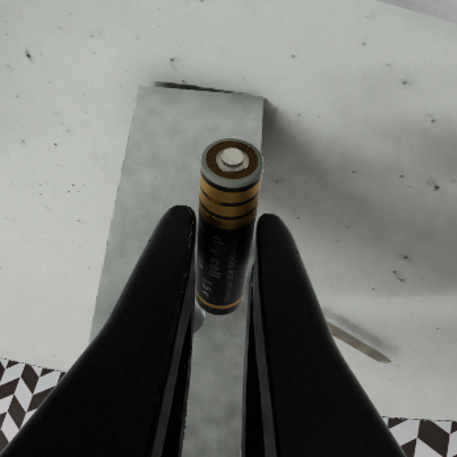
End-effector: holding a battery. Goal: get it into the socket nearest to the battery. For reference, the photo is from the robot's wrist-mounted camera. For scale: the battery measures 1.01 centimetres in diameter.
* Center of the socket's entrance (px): (179, 313)
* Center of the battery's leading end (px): (219, 297)
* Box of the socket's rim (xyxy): [153, 290, 205, 337]
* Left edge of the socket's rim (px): (154, 311)
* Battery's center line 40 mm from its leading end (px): (231, 170)
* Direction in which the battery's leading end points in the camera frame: [-0.02, 0.70, 0.71]
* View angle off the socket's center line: 21 deg
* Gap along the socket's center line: 18.3 mm

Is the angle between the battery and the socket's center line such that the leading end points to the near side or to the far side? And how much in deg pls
Near side, 8 deg

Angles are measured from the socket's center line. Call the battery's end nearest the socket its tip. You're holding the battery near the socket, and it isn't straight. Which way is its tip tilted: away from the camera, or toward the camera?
toward

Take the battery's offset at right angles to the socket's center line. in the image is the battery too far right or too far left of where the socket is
too far right

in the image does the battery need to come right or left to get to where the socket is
left

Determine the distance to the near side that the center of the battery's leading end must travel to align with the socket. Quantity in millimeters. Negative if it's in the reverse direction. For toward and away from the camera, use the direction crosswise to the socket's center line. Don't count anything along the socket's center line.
-2.9

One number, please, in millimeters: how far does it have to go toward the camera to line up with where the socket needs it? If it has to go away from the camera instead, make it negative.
-2.9 mm
